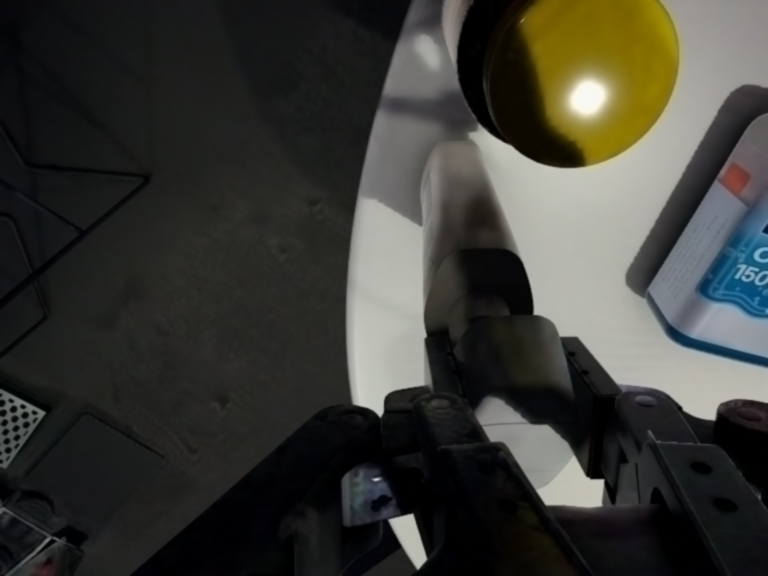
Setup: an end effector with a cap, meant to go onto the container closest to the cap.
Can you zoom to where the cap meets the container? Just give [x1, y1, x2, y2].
[380, 260, 590, 470]
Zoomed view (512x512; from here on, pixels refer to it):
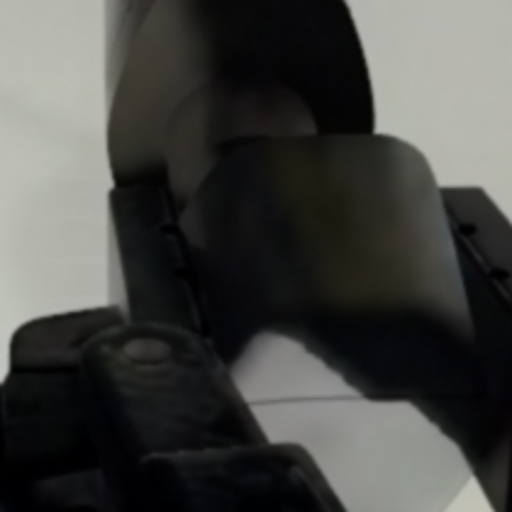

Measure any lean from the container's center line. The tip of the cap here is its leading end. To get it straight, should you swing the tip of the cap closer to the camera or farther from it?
farther

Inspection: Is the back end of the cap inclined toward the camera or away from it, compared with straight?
The back end is inclined 11° away from the camera.

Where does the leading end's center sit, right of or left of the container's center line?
Right

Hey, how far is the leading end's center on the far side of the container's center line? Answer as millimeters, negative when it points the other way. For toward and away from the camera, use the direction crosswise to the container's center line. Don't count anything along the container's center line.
+7

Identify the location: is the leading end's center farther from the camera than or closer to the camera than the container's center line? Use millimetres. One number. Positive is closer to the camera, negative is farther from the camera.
-7

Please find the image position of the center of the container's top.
[253, 201]

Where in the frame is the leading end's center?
[302, 277]

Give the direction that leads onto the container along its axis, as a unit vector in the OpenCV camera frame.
[0.03, -0.53, 0.85]

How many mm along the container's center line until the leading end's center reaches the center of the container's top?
6 mm

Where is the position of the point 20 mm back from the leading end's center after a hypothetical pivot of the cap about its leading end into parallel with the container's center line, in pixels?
[330, 408]

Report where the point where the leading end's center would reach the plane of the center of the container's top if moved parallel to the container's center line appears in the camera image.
[294, 240]

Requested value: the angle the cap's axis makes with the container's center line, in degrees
11°
